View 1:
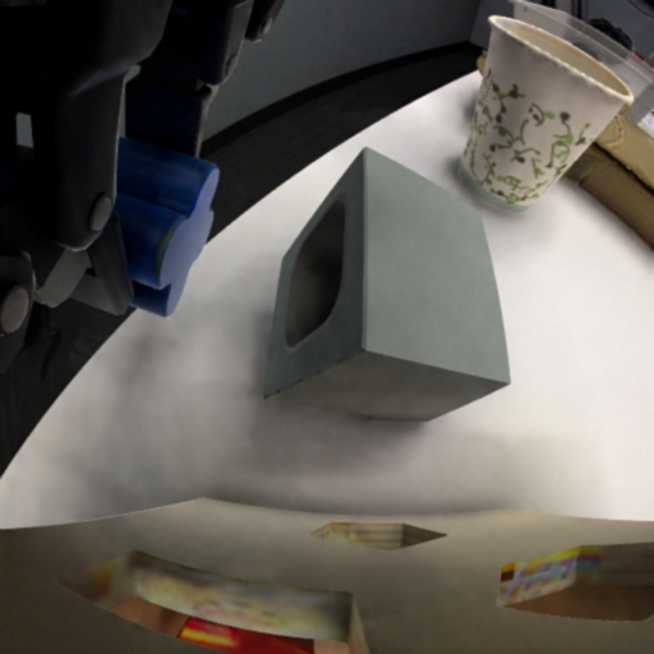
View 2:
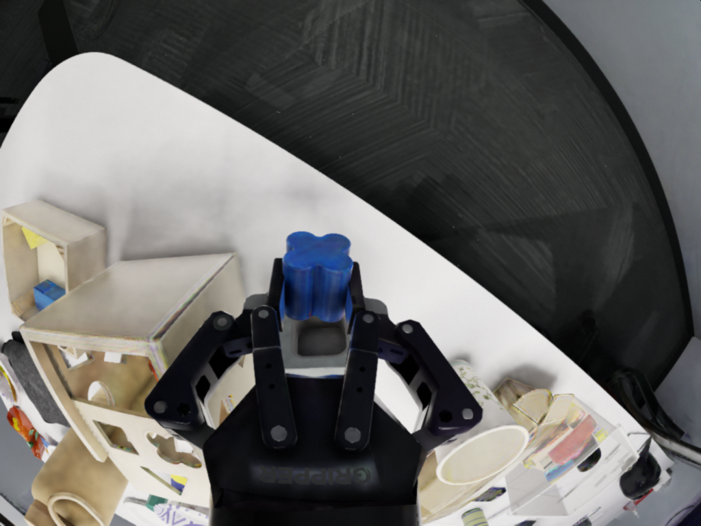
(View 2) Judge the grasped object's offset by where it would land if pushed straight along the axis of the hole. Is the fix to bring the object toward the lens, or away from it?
Toward the lens, 2.1 mm.
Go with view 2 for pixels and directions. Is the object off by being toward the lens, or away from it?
Away from the lens, 2.1 mm.
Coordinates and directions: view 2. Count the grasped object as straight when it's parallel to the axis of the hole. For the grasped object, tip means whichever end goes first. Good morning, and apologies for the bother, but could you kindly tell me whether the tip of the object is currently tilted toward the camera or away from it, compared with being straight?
Toward
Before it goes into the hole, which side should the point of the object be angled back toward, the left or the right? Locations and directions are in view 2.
It should be angled back toward the right.
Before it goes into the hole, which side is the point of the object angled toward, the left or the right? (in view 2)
It's angled toward the left.
